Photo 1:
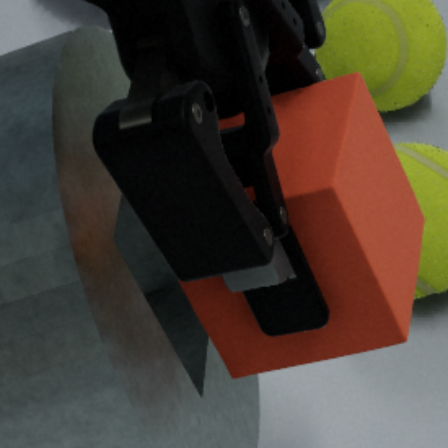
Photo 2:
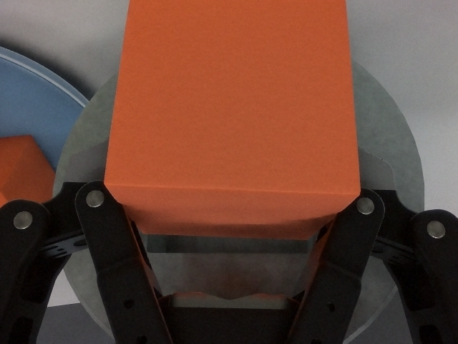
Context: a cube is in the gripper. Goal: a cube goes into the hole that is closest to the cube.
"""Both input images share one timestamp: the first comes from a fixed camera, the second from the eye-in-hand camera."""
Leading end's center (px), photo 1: (211, 246)
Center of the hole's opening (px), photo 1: (168, 257)
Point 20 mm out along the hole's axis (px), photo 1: (225, 239)
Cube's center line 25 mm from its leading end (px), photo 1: (282, 229)
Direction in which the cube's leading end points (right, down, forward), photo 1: [-0.91, 0.23, 0.36]
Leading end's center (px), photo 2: (228, 160)
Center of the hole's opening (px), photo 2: (229, 174)
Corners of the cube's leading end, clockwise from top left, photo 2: (157, 89), (304, 96), (309, 241), (141, 234)
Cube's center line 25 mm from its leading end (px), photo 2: (231, 133)
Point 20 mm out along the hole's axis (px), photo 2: (224, 156)
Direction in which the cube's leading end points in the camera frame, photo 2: [-0.03, 0.35, 0.94]
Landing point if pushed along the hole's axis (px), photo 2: (232, 174)
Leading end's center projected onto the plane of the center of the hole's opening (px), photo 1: (168, 259)
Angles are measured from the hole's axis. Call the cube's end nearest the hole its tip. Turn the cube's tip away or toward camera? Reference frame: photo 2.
toward
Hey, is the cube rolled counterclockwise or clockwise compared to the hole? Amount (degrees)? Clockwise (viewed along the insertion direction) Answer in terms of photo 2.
1° clockwise
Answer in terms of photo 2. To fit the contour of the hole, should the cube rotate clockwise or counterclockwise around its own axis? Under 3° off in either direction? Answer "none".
none
